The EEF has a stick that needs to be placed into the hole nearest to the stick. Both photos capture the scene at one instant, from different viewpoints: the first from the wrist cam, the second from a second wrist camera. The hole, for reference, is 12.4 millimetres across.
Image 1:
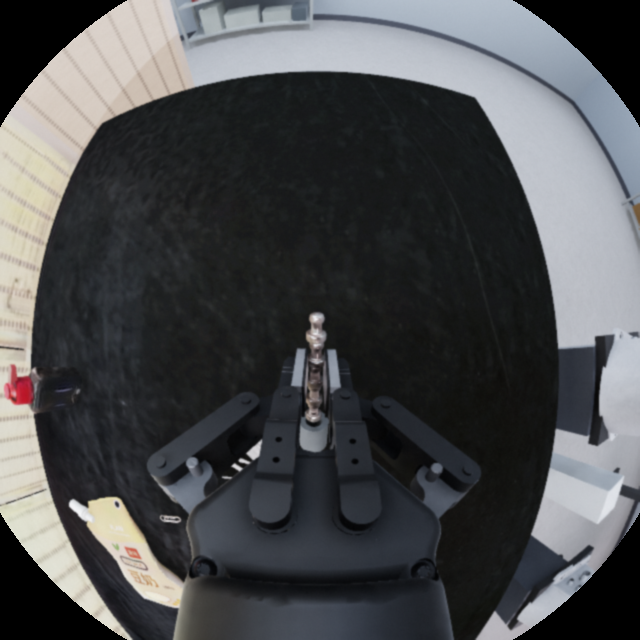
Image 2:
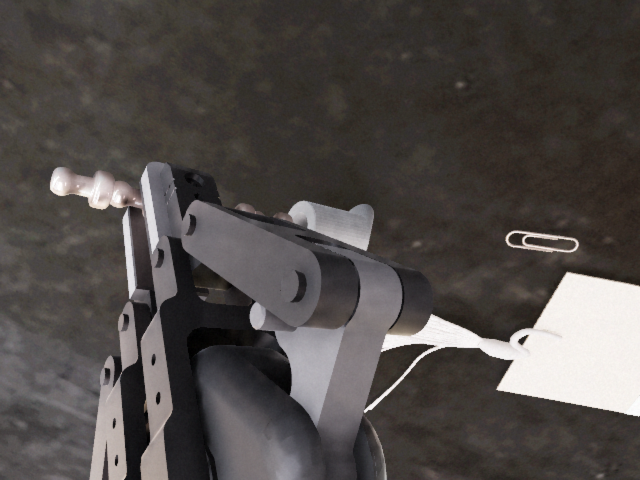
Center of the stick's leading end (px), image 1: (313, 417)
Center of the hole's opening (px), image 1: (313, 420)
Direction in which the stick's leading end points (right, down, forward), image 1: [-0.04, 0.90, 0.43]
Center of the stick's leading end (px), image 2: (286, 229)
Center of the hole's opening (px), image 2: (298, 228)
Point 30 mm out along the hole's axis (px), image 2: (229, 213)
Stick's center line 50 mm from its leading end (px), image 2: (158, 200)
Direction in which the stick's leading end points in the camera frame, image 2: [0.80, 0.17, 0.57]
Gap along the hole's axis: 5.7 mm
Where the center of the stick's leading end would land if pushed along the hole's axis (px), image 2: (299, 231)
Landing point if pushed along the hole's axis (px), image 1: (313, 422)
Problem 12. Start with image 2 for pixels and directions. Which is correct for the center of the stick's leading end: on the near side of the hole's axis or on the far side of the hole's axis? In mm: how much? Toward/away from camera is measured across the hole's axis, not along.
Near side, 1.1 mm
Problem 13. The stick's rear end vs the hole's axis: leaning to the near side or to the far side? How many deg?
Far side, 1°
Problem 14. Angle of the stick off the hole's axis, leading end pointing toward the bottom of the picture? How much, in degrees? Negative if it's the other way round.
1
